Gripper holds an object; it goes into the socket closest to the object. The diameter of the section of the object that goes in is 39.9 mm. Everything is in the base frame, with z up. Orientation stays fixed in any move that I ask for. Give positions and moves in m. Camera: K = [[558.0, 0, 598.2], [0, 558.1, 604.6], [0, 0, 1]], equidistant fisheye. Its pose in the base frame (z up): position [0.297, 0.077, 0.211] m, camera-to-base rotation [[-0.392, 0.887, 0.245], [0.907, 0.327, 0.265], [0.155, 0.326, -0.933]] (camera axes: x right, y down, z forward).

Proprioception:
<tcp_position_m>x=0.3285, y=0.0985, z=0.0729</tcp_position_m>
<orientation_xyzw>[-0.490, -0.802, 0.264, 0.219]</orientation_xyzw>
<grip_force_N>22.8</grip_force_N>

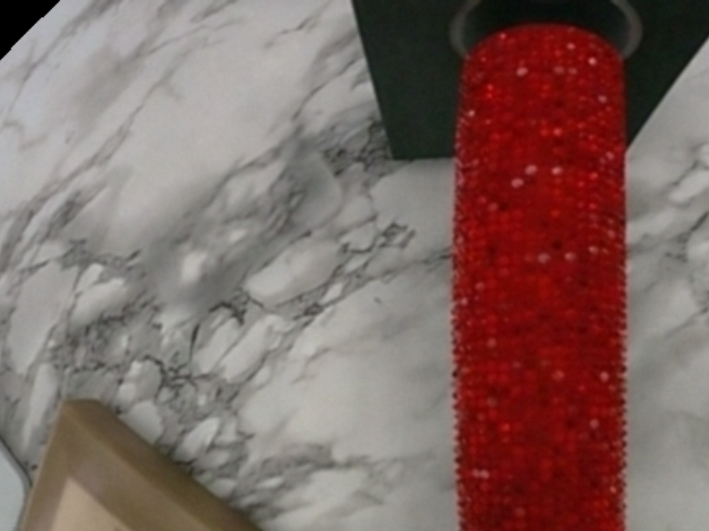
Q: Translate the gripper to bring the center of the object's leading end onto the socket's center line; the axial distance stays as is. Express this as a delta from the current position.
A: x=-0.0001, y=0.0002, z=0.0020
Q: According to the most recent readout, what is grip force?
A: 22.8 N
